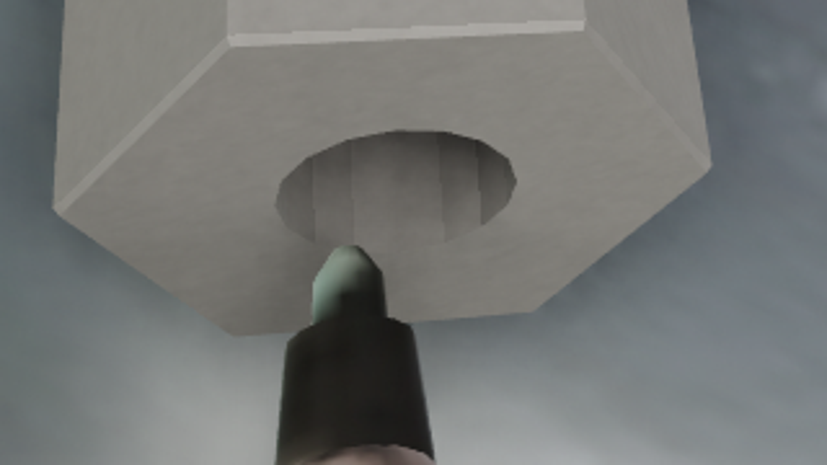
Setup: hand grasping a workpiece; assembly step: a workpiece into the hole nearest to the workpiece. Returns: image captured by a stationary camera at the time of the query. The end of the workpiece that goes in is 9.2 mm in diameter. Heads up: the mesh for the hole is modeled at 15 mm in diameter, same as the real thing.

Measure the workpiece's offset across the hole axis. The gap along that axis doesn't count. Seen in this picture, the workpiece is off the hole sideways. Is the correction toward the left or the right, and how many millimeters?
Toward the right, 3.3 mm
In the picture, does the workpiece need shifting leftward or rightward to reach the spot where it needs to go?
It needs shifting rightward.
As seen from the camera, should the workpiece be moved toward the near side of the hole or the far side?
near
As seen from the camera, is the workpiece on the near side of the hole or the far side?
far
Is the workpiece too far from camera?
Yes
